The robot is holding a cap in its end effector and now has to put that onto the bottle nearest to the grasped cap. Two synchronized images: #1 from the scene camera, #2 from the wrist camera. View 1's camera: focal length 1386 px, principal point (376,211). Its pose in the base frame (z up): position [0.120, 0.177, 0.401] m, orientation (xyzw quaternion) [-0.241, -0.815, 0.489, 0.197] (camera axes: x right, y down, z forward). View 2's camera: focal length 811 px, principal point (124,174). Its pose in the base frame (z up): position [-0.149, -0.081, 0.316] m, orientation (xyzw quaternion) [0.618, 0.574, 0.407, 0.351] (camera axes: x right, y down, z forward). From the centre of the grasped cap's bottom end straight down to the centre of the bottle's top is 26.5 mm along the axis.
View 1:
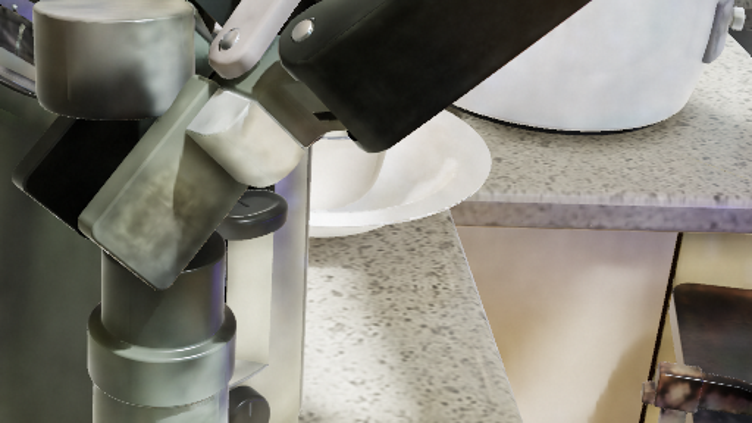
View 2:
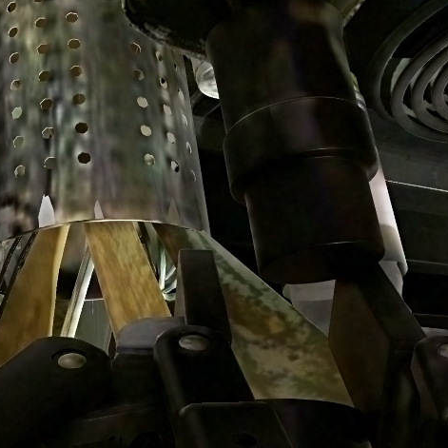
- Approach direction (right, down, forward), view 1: [-0.09, 0.89, 0.44]
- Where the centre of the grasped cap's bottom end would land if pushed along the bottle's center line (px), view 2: (259,278)
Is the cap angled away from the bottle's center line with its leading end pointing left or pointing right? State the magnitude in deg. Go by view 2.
7.4° right
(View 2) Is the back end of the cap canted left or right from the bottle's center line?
Left
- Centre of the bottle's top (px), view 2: (322,265)
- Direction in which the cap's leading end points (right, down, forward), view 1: [-0.04, 0.95, 0.31]
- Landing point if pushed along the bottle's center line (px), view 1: (116,223)
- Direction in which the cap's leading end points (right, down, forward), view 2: [0.04, -0.89, 0.46]
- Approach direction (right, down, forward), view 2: [-0.10, -0.90, 0.42]
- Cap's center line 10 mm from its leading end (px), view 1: (115,51)
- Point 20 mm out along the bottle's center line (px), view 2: (344,368)
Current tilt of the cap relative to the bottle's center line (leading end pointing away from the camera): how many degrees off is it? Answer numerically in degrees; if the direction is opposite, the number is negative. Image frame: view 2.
4.3
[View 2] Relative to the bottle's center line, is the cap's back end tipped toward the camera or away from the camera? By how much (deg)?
4.3° toward
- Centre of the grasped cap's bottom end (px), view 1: (116,102)
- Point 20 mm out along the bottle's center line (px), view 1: (166,151)
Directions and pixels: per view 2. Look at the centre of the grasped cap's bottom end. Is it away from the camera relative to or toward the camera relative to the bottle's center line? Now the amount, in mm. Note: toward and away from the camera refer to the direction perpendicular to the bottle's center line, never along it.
2.0 mm away
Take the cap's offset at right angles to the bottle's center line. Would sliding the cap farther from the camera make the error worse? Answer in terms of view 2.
Yes
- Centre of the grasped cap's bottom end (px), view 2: (283,414)
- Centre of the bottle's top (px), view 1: (164,242)
